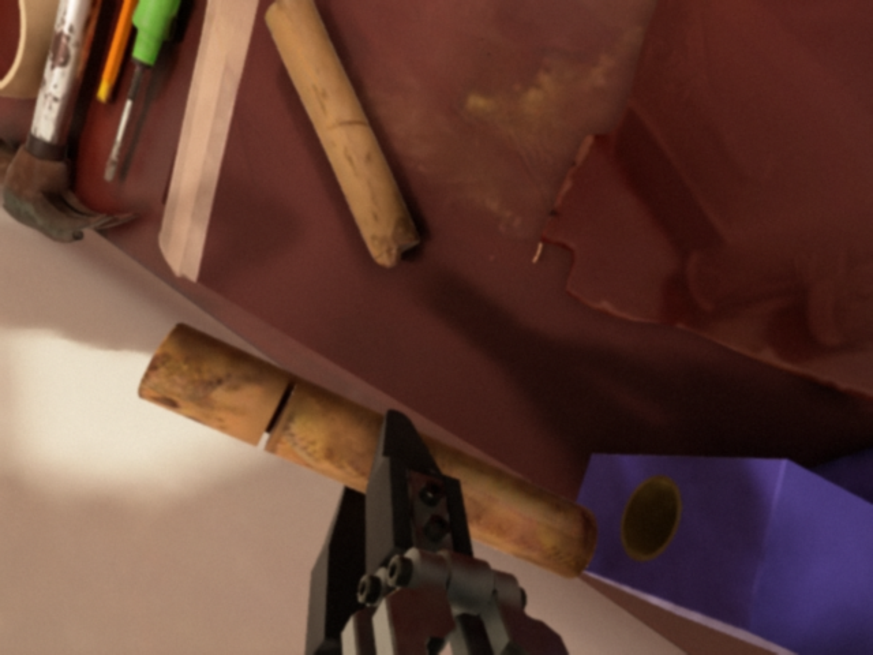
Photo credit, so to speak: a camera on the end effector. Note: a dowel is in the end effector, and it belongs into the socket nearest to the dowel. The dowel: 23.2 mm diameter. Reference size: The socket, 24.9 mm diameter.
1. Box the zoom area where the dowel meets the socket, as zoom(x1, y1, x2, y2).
zoom(420, 285, 790, 655)
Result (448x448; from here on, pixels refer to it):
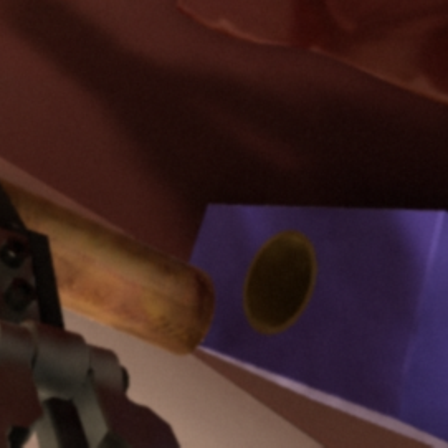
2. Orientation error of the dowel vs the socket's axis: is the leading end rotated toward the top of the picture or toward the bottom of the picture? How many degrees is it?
0°
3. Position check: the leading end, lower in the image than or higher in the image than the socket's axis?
Lower
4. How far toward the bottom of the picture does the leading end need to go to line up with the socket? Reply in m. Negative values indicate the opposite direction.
-0.0173
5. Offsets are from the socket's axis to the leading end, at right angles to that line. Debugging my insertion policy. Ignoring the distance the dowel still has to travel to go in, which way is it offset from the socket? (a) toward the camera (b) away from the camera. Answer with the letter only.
b
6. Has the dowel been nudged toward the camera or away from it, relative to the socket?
Away from it
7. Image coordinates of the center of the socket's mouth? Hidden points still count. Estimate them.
(277,280)
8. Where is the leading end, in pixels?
(190,312)
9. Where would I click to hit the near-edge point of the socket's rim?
(307,292)
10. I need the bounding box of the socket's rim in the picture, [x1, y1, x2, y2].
[246, 236, 311, 327]
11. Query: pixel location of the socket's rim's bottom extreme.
(261,325)
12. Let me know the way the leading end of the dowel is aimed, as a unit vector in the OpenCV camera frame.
[0.87, 0.44, 0.21]
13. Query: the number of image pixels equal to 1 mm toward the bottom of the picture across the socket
3.8
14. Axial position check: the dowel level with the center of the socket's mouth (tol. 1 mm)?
No
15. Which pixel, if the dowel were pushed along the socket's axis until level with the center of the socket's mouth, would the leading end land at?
(239,334)
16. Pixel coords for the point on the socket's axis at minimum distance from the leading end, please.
(228,257)
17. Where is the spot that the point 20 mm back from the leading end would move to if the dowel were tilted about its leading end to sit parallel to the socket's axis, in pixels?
(127,283)
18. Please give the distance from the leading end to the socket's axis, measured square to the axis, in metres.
0.0187
